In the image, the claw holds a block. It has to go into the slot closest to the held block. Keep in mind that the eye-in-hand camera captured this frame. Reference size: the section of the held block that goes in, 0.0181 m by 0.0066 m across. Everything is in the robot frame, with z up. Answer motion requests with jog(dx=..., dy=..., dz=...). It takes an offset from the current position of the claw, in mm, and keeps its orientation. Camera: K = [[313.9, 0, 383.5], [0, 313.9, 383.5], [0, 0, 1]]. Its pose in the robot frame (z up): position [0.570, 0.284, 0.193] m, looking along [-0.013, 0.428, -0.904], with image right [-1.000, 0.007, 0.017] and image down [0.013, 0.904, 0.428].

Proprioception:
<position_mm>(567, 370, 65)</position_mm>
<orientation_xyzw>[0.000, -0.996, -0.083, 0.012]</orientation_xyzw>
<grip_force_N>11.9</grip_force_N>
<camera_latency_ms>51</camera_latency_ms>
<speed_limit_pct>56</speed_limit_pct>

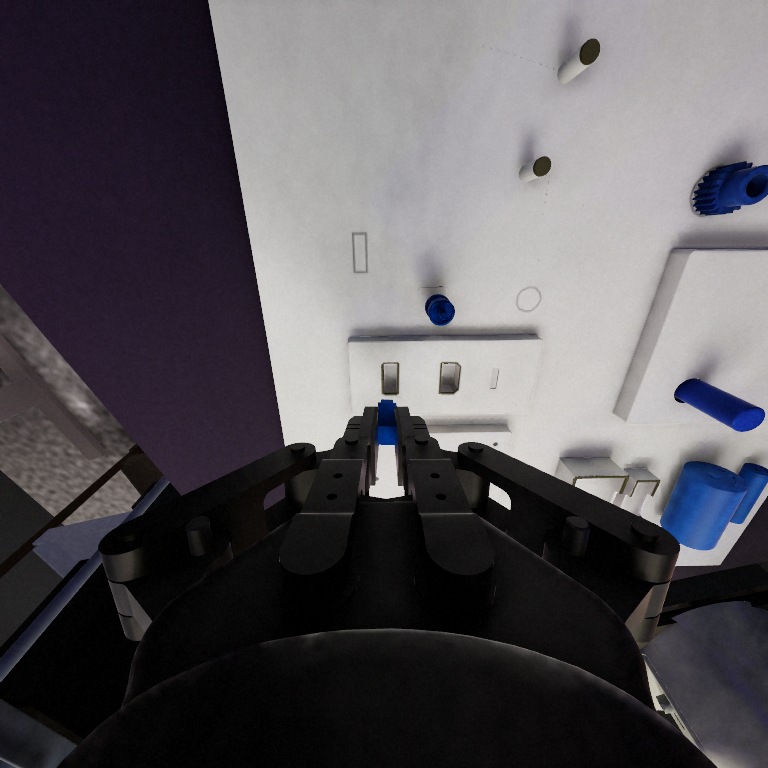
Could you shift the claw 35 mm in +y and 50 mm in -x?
jog(dx=-50, dy=35, dz=0)
